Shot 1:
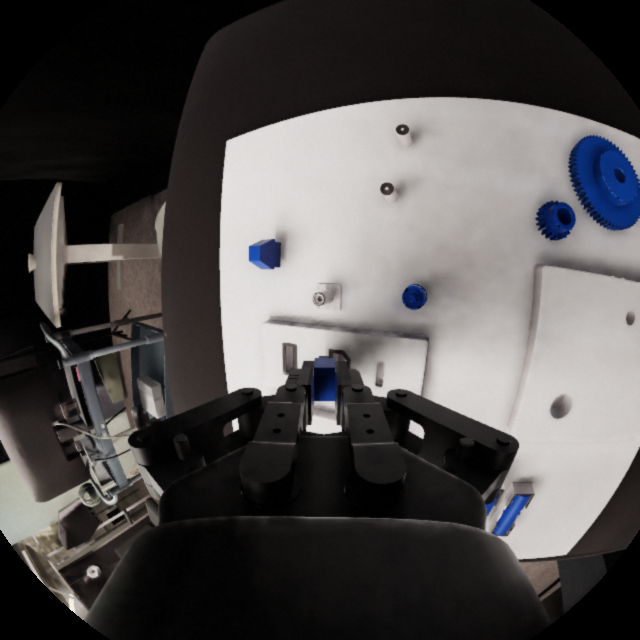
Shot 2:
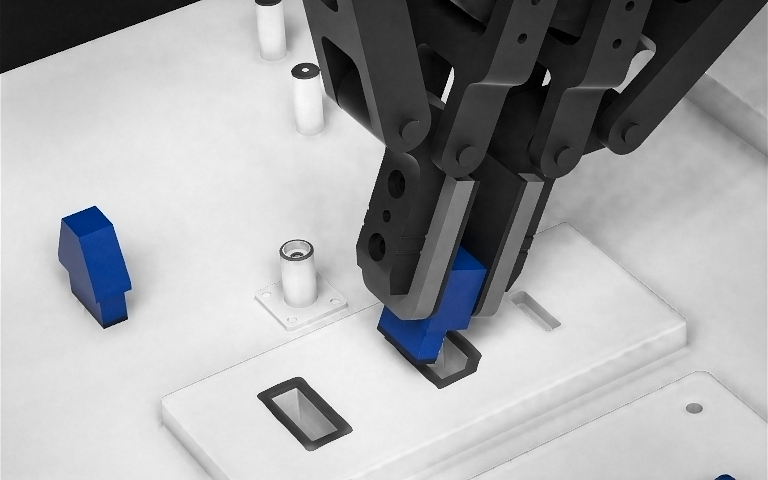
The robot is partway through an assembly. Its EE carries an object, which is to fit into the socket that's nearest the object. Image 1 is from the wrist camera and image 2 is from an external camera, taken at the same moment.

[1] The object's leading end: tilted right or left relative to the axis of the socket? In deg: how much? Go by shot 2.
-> 19.7° left
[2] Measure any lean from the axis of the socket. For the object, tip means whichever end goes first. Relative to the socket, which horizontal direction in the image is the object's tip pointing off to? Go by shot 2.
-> Left
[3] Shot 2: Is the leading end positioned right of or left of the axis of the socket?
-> left
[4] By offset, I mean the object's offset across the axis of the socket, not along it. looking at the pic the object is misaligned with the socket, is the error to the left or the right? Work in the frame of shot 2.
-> to the left
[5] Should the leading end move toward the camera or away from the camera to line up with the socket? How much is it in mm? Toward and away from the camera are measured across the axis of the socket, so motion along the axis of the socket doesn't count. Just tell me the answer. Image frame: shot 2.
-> 3.8 mm away
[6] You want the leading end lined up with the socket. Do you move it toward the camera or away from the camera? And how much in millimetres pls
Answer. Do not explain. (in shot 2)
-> 3.8 mm away
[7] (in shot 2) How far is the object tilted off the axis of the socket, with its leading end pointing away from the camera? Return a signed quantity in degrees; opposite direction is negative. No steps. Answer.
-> -12.5
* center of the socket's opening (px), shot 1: (338, 367)
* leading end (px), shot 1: (324, 368)
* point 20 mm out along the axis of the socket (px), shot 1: (326, 378)
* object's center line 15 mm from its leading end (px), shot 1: (324, 377)
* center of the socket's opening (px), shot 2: (438, 351)
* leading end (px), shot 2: (408, 345)
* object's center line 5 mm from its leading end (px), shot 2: (415, 327)
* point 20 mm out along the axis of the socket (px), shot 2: (434, 284)
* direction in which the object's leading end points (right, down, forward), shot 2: [-0.28, 0.87, 0.39]
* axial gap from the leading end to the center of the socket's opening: 5.2 mm
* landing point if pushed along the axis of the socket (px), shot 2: (409, 362)
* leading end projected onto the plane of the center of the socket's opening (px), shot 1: (328, 365)
